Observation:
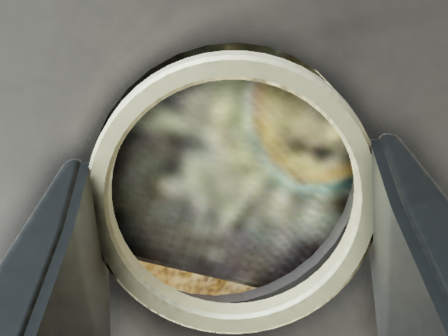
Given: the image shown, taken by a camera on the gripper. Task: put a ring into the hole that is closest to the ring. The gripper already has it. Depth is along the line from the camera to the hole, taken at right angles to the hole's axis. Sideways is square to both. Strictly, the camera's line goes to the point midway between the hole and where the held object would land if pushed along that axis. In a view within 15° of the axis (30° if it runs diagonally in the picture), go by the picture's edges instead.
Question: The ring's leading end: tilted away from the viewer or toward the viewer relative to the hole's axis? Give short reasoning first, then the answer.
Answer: Leading end at (231, 193)
10 mm back along its center line: (231, 227)
If it were straight, that would be at (250, 229)
The difference has a component of 10.5 px toward the viewer
At about 9.48 px/mm, that's 10.5 / 9.48 = 1.1 mm
Its tail end leans asin(1.1 / 10) = 6° that way, so its leading end points away from the viewer
So: away
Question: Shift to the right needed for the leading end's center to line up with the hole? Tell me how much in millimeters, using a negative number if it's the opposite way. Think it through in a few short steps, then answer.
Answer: Leading end at (231, 193), hole at (227, 180)
Gap along the axis ≈ 4.4 mm
Pushed straight in, it lands at (223, 180)
Its miss has a component of 2.6 px to the left
Scale that way ≈ 9.04 px/mm
Offset = 2.6 / 9.04 = 0.3 mm
So: 0.3
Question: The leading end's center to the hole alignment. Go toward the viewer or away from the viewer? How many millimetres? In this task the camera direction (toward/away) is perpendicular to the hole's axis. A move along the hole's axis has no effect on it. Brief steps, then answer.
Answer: Leading end at (231, 193), hole at (227, 180)
Gap along the axis ≈ 4.4 mm
Pushed straight in, it lands at (223, 180)
Its miss has a component of 2.2 px toward the viewer
Scale that way ≈ 8.35 px/mm
Offset = 2.2 / 8.35 = 0.3 mm
So: away, 0.3 mm
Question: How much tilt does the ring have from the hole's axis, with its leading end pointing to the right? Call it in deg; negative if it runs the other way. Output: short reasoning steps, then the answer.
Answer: Leading end at (231, 193)
10 mm back along its center line: (231, 227)
If it were straight, that would be at (250, 229)
The difference has a component of 16.3 px to the left
At about 10.51 px/mm, that's 16.3 / 10.51 = 1.6 mm
Its tail end leans asin(1.6 / 10) = 9° that way, so its leading end points to the right
So: 9
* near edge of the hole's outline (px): (161, 61)
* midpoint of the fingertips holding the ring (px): (237, 196)
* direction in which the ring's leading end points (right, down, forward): [0.08, -0.36, 0.93]
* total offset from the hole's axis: 0.4 mm
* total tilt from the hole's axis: 11°
